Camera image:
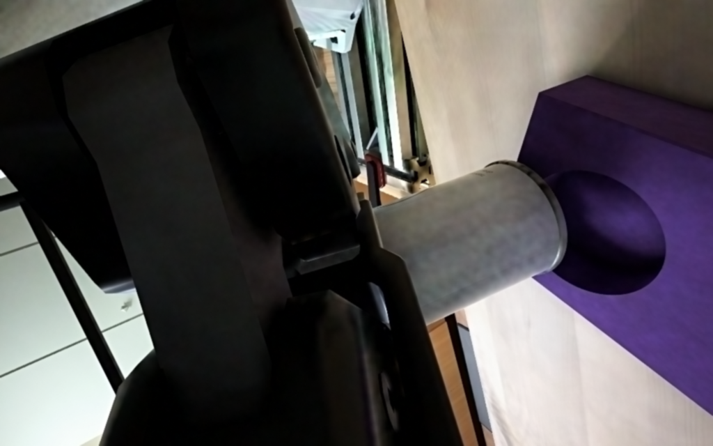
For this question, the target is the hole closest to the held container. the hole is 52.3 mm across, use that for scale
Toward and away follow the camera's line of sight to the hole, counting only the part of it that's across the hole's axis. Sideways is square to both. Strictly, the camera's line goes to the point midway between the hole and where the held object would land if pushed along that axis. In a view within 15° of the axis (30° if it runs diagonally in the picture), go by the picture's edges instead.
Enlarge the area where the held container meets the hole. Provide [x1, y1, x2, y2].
[283, 10, 713, 440]
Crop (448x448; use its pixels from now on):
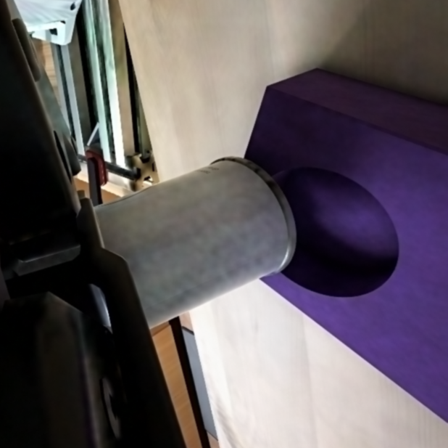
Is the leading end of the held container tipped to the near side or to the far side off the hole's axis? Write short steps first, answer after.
Leading end at (242, 216)
50 mm back along its center line: (137, 259)
If it were straight, that would be at (149, 267)
The difference has a component of 8.4 px to the far side
At about 1.3 px/mm, that's 8.4 / 1.3 = 6.5 mm
Its rear end leans asin(6.5 / 50) = 7° that way, so its leading end points to the near side
So: near side
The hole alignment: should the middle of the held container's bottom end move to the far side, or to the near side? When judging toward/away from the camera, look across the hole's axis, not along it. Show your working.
Leading end at (242, 216), hole at (312, 233)
Gap along the axis ≈ 9.4 mm
Pushed straight in, it lands at (257, 208)
Its miss has a component of 27.7 px to the far side
Scale that way ≈ 2.07 px/mm
Offset = 27.7 / 2.07 = 13.4 mm
So: near side
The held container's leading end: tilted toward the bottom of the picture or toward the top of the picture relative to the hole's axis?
down
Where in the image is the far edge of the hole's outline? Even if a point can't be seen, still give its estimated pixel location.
(266, 256)
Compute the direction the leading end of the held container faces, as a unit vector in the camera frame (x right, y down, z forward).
[0.91, -0.34, 0.22]
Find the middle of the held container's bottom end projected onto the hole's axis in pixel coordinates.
(297, 243)
